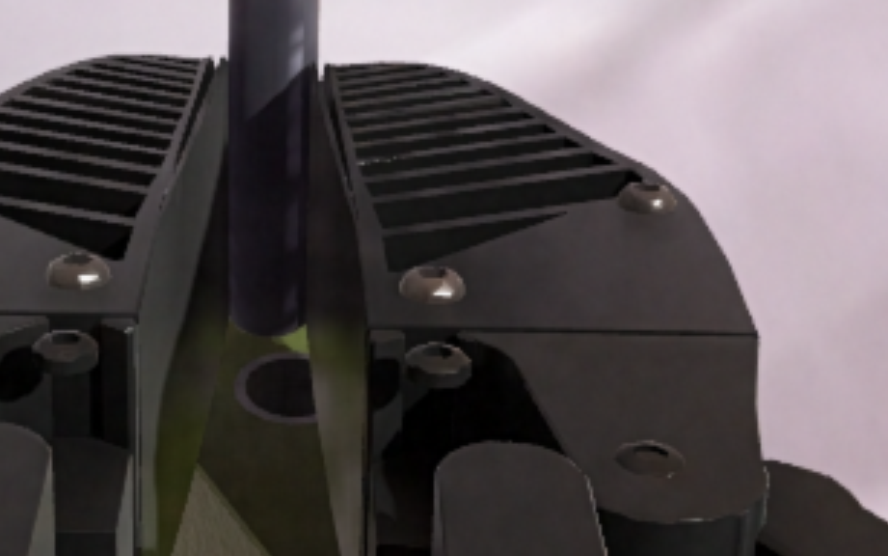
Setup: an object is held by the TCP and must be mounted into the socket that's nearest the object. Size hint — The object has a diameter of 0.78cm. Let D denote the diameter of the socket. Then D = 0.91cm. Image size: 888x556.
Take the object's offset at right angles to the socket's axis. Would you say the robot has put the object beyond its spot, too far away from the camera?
Yes

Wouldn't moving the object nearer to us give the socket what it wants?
Yes

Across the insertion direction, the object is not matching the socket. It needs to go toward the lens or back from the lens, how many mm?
Toward the lens, 4 mm.

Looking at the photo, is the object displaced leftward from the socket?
Yes
